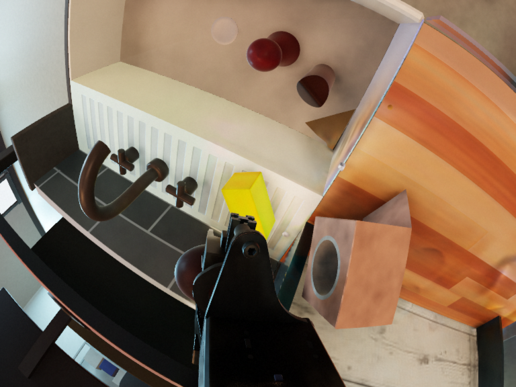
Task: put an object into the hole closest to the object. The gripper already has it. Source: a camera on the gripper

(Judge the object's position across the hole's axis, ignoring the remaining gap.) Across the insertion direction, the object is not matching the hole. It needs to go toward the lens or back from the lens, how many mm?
Back from the lens, 7.9 mm.

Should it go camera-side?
No.

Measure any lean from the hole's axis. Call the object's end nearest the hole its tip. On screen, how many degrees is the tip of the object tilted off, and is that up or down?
4°, up

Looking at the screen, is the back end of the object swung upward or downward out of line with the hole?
downward
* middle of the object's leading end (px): (273,277)
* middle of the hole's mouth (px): (324,267)
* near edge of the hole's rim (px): (337,267)
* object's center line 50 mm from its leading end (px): (193,273)
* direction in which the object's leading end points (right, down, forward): [0.98, 0.09, 0.18]
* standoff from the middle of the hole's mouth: 39.4 mm
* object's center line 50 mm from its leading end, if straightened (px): (194,267)
